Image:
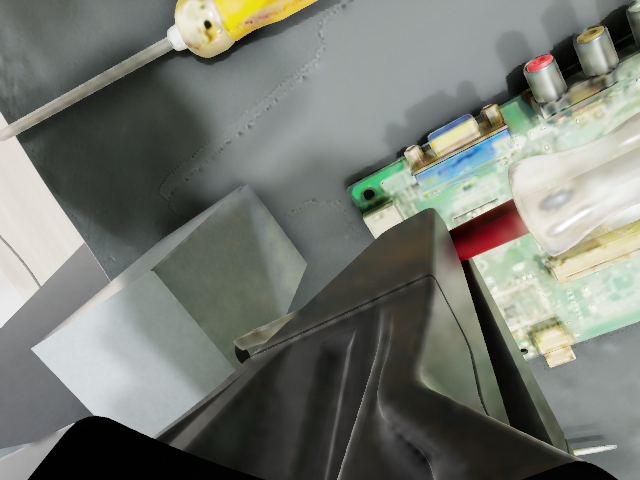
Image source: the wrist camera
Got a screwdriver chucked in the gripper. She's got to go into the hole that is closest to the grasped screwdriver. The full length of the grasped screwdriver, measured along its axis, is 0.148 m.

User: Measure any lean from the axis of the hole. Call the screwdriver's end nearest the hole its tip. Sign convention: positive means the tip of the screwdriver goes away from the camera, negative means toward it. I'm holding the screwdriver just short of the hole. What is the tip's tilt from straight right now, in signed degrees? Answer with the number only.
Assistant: 11.1
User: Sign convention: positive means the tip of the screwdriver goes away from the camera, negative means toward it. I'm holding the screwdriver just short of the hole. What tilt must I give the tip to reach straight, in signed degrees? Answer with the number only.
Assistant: -11.1
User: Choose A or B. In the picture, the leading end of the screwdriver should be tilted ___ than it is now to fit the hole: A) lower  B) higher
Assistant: A
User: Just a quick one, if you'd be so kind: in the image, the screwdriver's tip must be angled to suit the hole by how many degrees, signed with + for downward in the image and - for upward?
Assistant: +3.1°
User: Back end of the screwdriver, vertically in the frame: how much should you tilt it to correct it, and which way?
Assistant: 3.1°, up
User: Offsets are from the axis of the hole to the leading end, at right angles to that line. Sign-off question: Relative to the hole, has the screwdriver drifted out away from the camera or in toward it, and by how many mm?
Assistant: In toward the camera, 9.2 mm
